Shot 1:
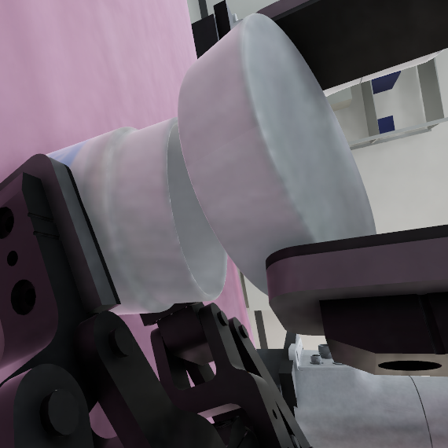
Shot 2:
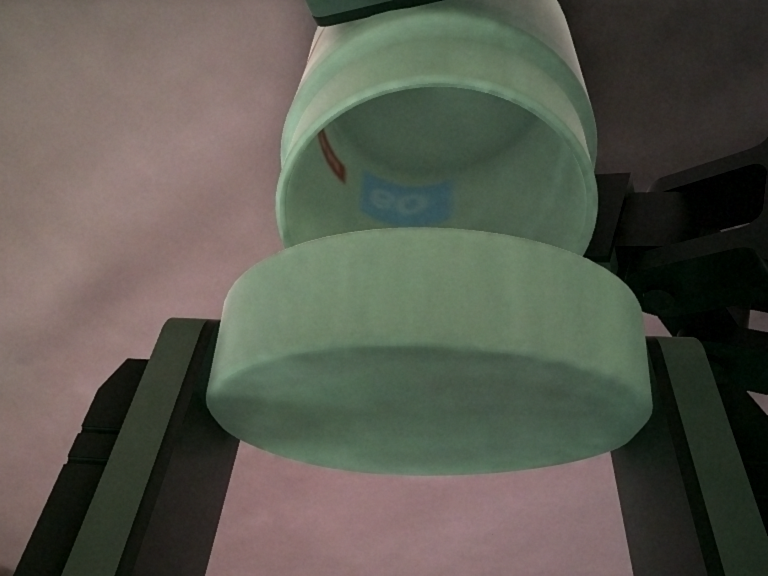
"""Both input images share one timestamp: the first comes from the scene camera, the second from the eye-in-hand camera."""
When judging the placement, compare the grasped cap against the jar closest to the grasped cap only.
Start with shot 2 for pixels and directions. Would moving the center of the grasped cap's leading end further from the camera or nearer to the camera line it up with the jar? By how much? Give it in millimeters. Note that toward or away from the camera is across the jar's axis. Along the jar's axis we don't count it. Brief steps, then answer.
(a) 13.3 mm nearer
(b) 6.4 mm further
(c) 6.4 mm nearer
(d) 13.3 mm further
Shot 2: leading end at [428, 332], jar at [434, 227]
Shot 1: leading end at [257, 178], jar at [202, 208]
Let g be the gap along the axis, d the offset away from shot 2's camera, and s the offset to the right in shot 2
s ≈ -0.4 mm
In shot 2 it looks 14.2 mm out along the axis: 0.63 g + 0.78 d = 14.2
In shot 1 it looks 12.7 mm out along the axis: 0.96 g - 0.22 d - 0.16 s = 12.7
Solving: g = 14.6 mm, d = 6.4 mm
Final answer: c

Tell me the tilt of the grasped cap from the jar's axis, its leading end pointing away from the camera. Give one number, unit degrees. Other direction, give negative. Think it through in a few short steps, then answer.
If it were straight, the grasped cap would be seen about 47° from end-on
It's seen about 66° from end-on
Its rear end leans 66 - 47 = 19° further from the camera, so its leading end points nearer to the camera
Final answer: -19

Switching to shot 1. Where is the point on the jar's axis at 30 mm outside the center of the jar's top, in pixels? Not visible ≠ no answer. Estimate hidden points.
[341, 180]

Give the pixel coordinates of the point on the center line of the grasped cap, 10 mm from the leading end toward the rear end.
[304, 157]

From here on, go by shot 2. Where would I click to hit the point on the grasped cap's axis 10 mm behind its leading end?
[427, 403]

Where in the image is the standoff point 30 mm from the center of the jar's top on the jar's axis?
[430, 394]

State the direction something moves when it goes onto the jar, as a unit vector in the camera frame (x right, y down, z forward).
[0.07, -0.69, 0.72]

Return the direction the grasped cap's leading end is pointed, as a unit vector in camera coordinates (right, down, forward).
[0.05, -0.89, 0.46]

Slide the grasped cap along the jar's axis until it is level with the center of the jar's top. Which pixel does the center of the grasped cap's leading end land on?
[431, 260]

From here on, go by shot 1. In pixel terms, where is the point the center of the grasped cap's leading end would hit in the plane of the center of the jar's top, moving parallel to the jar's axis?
[193, 193]
